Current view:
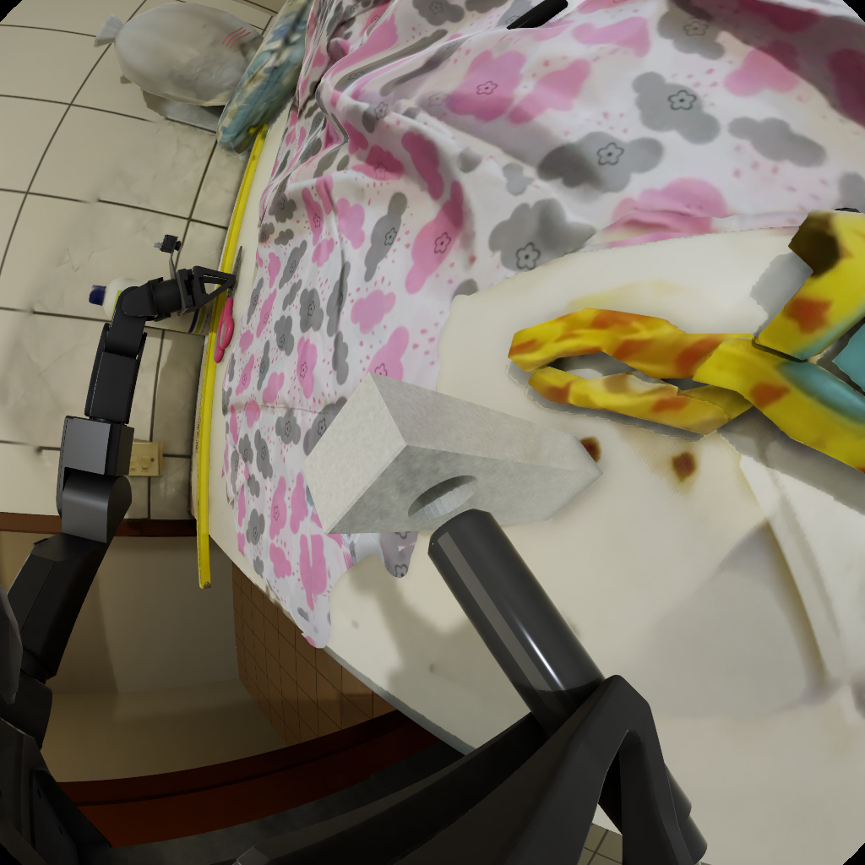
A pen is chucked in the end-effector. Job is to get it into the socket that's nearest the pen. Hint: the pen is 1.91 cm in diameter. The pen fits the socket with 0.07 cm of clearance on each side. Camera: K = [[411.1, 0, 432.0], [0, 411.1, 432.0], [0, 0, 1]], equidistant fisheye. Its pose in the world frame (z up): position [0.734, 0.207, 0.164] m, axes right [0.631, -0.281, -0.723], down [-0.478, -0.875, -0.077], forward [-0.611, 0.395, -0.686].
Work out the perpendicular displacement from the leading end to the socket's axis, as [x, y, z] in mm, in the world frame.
[0.5, 0.1, -0.7]
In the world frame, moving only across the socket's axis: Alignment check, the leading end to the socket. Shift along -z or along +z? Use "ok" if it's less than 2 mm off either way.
ok
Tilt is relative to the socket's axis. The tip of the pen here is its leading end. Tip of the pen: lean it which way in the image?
Right
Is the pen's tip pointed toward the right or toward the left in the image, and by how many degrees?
Toward the left, 5°
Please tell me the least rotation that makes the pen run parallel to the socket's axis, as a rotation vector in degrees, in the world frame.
[-8, -2, 0]
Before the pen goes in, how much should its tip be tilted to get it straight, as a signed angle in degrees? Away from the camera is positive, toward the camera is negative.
+6°
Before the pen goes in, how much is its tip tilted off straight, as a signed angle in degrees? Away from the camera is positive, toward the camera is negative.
-6°
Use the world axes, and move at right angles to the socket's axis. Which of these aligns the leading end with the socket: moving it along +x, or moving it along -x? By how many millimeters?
+x, 0.5 mm
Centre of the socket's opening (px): (443, 499)
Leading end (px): (453, 524)
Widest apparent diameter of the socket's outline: 78 px
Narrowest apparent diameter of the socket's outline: 30 px
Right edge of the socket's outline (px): (478, 480)
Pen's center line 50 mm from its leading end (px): (563, 687)
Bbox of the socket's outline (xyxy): [408, 475, 478, 520]
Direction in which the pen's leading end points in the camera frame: [-0.52, -0.74, 0.43]
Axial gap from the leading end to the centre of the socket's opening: 7.6 mm
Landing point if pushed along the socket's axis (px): (440, 500)
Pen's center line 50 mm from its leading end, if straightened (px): (549, 701)
